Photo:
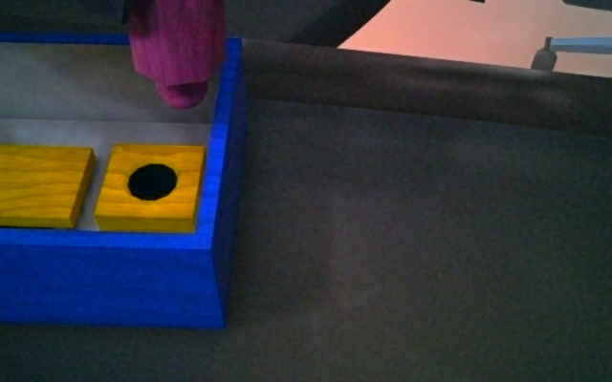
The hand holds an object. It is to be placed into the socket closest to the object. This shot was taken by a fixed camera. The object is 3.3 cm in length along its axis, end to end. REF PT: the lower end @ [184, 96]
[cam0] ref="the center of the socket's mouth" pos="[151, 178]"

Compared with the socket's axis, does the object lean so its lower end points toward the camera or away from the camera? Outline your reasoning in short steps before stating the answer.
Lower end at [184, 96]
20 mm back along its center line: [174, 16]
If it were straight, that would be at [169, 13]
The difference has a component of 3.1 px toward the camera
At about 3.31 px/mm, that's 3.1 / 3.31 = 0.9 mm
Its rear end leans asin(0.9 / 20) = 3° that way, so its lower end points away from the camera
Answer: away
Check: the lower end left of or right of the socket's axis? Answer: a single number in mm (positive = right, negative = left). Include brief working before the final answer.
Lower end at [184, 96], socket at [151, 178]
Gap along the axis ≈ 24.4 mm
Pushed straight in, it lands at [197, 175]
Its miss has a component of 45.6 px right
Scale that way ≈ 4.41 px/mm
Offset = 45.6 / 4.41 = 10.3 mm
Answer: +10.3
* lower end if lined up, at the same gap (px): [131, 100]
